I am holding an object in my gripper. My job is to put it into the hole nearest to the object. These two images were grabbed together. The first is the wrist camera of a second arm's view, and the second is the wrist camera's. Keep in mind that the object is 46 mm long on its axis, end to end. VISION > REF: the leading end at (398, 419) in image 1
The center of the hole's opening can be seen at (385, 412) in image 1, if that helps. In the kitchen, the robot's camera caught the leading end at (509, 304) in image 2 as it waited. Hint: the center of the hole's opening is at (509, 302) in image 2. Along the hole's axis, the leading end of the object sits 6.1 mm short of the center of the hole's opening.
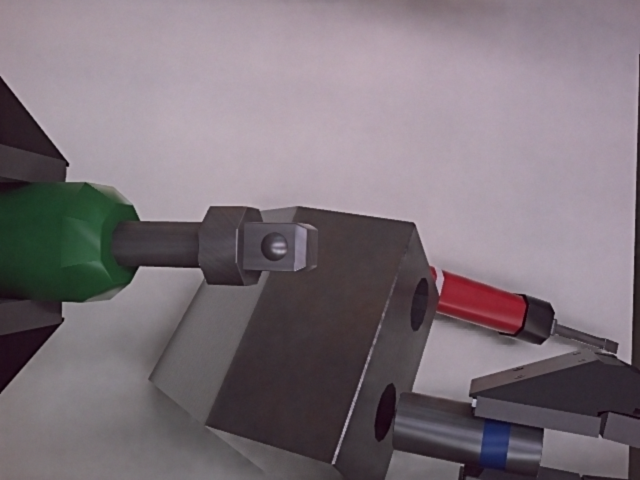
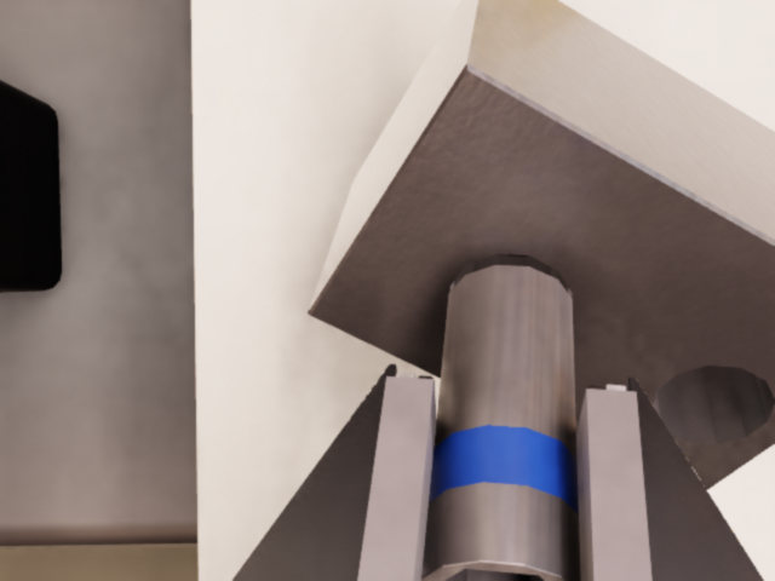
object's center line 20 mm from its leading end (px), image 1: (458, 431)
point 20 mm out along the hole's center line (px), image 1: (441, 427)
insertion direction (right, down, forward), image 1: [-0.90, -0.14, 0.42]
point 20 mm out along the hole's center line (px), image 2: (504, 389)
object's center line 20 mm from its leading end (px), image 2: (505, 412)
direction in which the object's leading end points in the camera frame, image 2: [0.12, -0.76, 0.64]
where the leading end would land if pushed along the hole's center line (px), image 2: (510, 280)
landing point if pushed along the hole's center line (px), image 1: (380, 415)

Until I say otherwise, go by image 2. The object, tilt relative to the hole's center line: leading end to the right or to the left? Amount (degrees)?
1° left

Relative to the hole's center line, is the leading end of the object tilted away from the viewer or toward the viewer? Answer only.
toward

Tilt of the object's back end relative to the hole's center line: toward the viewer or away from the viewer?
away

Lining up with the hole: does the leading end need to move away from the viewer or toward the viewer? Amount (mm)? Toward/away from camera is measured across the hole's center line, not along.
4.7 mm away

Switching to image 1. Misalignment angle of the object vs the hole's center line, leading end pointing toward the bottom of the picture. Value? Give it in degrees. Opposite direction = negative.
4
